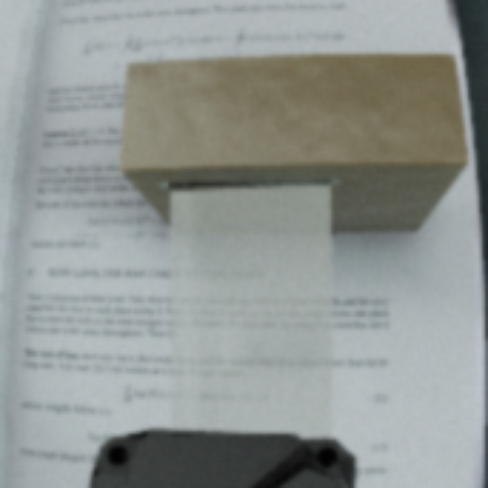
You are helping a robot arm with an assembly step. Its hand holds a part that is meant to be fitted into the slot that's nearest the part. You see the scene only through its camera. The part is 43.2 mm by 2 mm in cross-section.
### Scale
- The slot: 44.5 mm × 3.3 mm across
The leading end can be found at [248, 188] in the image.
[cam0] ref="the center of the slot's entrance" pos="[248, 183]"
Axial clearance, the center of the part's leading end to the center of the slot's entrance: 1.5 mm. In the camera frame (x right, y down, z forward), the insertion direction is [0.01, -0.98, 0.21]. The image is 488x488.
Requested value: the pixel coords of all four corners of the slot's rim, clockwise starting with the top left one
[165, 183], [332, 179], [331, 183], [167, 187]
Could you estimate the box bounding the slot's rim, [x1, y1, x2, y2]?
[165, 179, 332, 187]
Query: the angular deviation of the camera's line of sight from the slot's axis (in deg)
72
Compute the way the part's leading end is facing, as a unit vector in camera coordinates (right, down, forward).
[-0.01, -1.00, 0.07]
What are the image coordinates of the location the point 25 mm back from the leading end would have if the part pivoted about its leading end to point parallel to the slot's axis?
[248, 281]
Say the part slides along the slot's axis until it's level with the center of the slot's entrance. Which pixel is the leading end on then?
[248, 183]
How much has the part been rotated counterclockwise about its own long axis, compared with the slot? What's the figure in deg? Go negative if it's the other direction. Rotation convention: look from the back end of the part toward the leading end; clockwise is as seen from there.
+6
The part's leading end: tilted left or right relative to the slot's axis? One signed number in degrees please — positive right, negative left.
-1
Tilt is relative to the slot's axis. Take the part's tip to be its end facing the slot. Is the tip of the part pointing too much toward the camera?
Yes
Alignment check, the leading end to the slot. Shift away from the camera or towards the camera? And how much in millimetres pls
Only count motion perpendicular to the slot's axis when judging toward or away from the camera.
Hard to tell from this view: probably between 7 mm towards and 4 mm away. A closer look or another angle would help.
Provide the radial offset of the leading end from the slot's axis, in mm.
0
